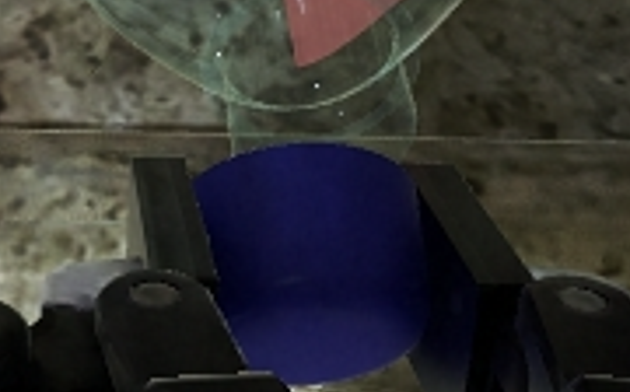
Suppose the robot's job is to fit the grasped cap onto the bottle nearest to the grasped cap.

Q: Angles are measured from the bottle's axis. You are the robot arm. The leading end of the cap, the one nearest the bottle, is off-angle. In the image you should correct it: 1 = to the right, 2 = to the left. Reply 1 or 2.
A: 2
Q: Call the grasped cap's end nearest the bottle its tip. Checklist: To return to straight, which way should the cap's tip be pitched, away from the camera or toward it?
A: The tip should be pitched 12° away from the camera.
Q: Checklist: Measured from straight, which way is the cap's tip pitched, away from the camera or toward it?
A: The tip is pitched 12° toward the camera.
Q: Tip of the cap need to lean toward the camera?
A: No
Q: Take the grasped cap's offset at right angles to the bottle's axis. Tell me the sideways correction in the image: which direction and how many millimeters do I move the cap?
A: Right, 5.5 mm
